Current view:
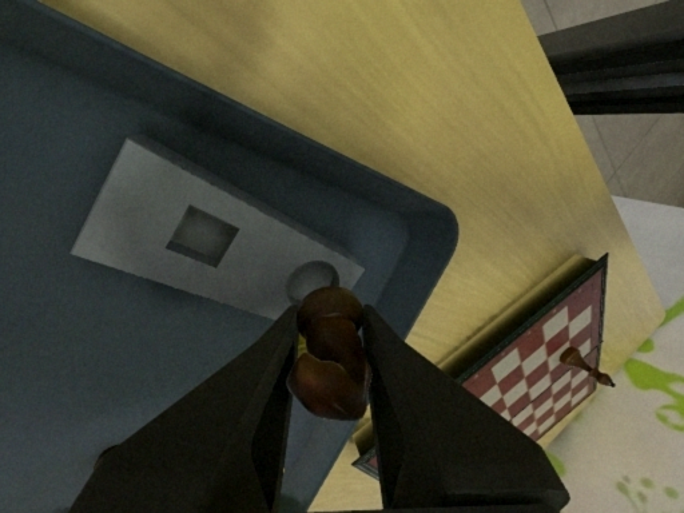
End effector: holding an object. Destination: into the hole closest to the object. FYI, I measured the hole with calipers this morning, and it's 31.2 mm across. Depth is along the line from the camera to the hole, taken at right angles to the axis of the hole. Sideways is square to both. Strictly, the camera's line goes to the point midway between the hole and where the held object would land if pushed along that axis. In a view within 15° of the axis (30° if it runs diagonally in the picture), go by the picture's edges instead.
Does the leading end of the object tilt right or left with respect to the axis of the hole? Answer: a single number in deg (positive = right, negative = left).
+13.2

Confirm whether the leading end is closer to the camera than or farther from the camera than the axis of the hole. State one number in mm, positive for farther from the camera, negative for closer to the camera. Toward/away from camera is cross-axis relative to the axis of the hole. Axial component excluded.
-8

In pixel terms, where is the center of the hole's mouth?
[313, 286]

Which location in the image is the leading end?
[329, 311]

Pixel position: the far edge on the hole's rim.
[324, 304]

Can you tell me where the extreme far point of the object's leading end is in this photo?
[340, 331]

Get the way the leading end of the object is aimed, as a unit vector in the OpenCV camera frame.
[-0.16, -0.50, 0.85]

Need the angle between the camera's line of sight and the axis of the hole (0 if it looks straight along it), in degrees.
35.1

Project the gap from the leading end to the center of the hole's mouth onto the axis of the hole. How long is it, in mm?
34 mm

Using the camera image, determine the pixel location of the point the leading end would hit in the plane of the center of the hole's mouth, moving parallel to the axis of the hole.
[308, 274]

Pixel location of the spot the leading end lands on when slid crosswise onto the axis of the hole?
[334, 323]

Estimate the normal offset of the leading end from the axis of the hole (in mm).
8

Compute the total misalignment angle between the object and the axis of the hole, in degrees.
13.2
